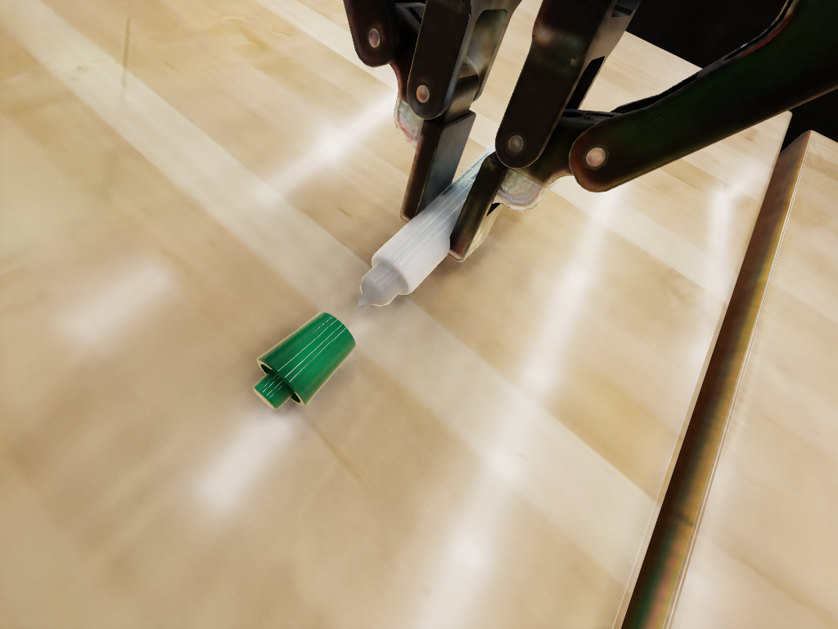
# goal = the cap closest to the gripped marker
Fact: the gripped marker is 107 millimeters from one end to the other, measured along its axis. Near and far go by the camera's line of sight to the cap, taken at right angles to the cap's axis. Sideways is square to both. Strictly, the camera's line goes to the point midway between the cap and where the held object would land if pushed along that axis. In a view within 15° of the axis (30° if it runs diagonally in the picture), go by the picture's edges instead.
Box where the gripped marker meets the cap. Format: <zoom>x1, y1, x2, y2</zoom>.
<zoom>290, 210, 440, 360</zoom>
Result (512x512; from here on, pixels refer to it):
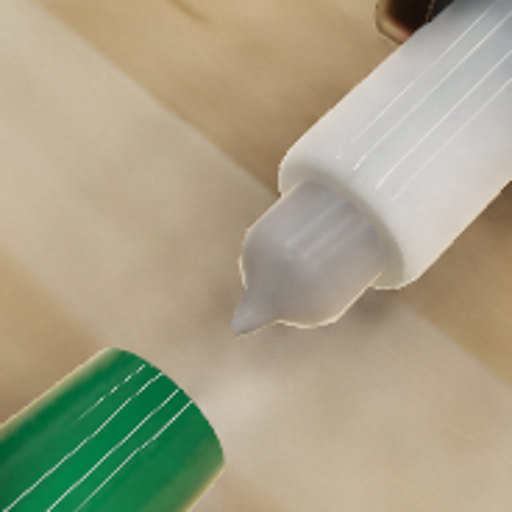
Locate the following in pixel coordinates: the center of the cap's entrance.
(162, 412)
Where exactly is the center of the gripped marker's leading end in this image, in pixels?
(233, 333)
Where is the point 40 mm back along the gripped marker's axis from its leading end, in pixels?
(491, 78)
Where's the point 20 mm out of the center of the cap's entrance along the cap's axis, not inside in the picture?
(307, 278)
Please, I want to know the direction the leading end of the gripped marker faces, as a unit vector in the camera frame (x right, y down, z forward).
[-0.61, 0.68, -0.41]
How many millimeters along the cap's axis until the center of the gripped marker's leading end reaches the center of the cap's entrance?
9.6 mm
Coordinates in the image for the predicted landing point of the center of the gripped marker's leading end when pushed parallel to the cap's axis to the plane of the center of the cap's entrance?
(159, 400)
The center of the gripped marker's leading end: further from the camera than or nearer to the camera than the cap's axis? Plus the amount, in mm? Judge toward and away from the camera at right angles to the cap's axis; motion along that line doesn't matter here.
Nearer, 1.5 mm
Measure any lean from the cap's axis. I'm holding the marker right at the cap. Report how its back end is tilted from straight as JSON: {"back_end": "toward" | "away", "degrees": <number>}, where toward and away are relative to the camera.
{"back_end": "toward", "degrees": 6}
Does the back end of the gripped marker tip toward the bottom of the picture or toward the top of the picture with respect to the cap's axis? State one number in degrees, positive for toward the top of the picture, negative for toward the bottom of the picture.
2
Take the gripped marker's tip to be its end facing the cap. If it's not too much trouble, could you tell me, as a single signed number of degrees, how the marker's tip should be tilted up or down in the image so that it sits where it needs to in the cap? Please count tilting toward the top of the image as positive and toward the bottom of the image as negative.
+2°
